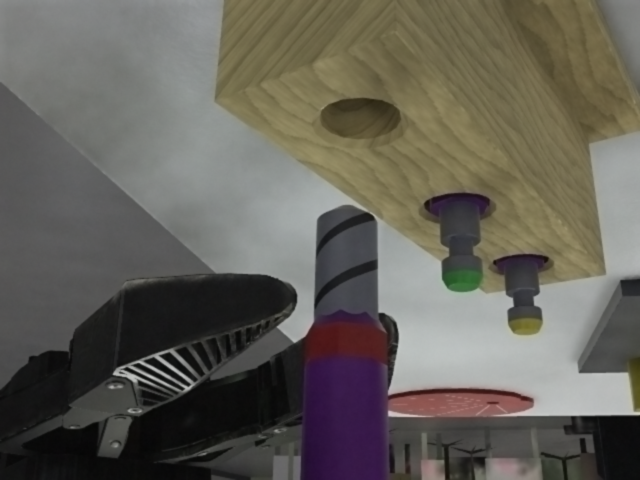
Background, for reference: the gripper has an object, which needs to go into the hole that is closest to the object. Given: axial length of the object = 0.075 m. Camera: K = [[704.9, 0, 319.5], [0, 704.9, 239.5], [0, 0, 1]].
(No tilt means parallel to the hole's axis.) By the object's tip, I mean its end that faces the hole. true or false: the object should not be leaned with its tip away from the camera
true
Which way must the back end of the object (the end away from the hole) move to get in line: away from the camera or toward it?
Away from the camera
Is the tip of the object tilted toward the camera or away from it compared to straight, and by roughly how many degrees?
Away from the camera, 3°
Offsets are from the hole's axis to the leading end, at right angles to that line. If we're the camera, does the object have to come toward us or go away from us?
toward us
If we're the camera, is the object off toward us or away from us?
away from us
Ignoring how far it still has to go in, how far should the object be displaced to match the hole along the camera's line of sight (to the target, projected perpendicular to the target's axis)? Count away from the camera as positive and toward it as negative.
-4 mm
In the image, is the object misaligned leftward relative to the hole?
Yes
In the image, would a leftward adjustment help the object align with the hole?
No
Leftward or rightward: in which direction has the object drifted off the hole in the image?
Leftward
